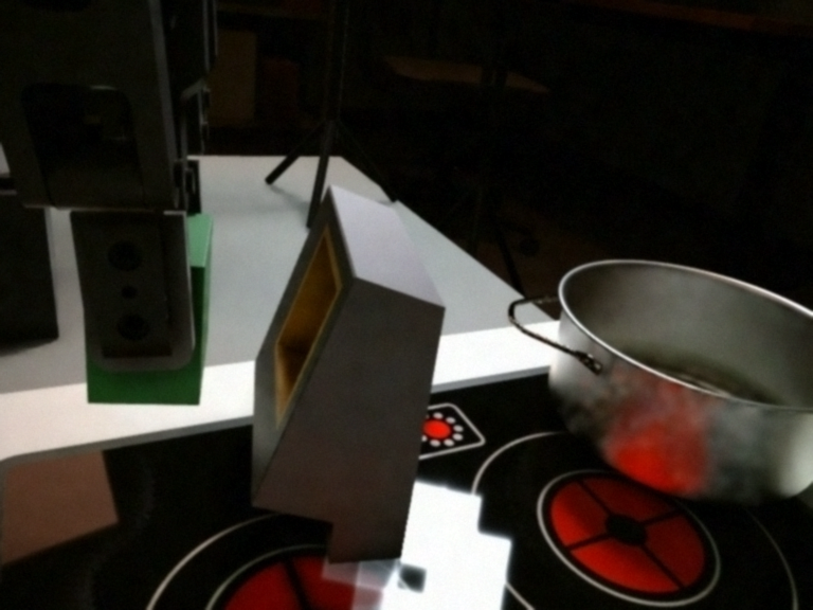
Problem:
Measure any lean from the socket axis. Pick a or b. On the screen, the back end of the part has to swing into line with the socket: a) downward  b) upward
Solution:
b
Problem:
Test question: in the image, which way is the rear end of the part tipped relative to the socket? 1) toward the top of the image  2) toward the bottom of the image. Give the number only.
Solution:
2
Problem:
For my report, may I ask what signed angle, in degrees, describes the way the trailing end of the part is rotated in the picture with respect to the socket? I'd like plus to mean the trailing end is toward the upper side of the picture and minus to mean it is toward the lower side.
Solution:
-14°
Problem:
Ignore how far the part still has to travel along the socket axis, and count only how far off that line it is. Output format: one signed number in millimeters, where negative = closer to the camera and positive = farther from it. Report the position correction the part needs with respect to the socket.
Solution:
7.7
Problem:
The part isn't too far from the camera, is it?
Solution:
No, it isn't.
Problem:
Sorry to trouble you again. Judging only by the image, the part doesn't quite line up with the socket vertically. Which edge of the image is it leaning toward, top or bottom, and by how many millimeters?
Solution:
Bottom, 3.8 mm
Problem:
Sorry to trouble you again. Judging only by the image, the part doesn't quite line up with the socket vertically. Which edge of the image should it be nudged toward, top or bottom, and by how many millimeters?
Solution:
Top, 3.8 mm
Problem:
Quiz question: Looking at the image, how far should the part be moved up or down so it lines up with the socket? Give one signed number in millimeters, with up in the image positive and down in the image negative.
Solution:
+3.8 mm
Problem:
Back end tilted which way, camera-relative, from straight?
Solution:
Away from the camera.
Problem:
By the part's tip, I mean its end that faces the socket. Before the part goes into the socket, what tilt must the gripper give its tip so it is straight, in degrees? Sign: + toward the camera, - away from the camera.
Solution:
-6°
